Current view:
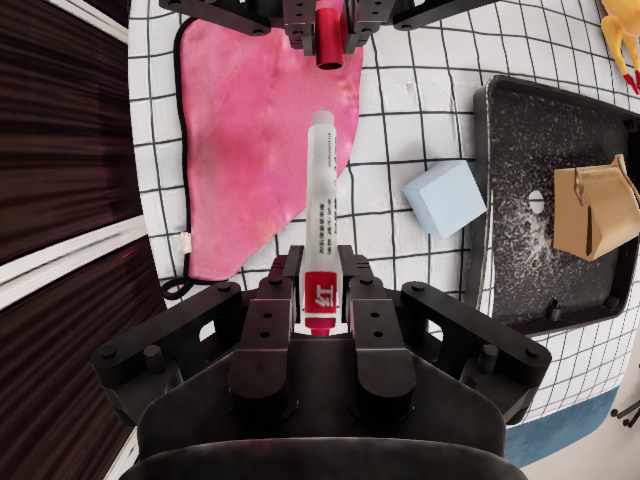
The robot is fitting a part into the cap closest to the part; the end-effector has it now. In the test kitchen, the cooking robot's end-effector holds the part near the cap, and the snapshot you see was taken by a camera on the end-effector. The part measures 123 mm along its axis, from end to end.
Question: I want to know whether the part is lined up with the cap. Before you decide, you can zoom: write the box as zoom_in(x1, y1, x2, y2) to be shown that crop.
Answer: zoom_in(240, 40, 380, 180)
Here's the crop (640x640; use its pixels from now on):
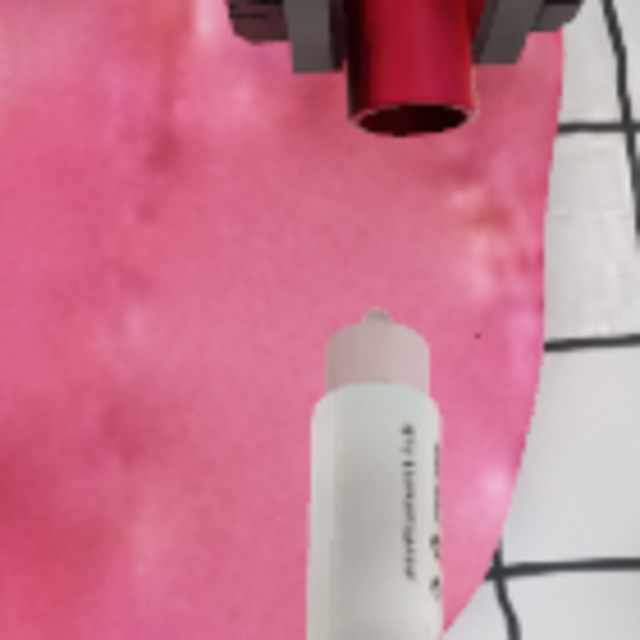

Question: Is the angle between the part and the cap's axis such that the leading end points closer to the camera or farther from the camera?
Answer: Farther

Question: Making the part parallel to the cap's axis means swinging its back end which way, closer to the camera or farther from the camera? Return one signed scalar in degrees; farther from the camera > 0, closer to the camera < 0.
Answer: 26

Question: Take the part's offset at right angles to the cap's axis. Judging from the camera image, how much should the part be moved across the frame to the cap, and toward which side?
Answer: 6.1 mm toward the right

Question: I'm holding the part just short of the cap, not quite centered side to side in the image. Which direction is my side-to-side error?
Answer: Leftward.

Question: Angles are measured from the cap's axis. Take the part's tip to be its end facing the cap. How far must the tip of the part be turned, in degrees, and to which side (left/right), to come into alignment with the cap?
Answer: 3 degrees, left

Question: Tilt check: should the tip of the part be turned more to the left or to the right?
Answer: left

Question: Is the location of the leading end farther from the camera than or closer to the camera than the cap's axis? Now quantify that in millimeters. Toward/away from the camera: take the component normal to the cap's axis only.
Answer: 0.7 mm closer
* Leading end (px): (377, 310)
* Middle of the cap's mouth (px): (412, 120)
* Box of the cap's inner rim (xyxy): [357, 104, 468, 135]
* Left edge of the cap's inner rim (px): (357, 123)
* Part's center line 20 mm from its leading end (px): (376, 446)
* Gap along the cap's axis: 25.1 mm
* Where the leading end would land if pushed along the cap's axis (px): (364, 121)
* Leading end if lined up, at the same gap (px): (426, 308)
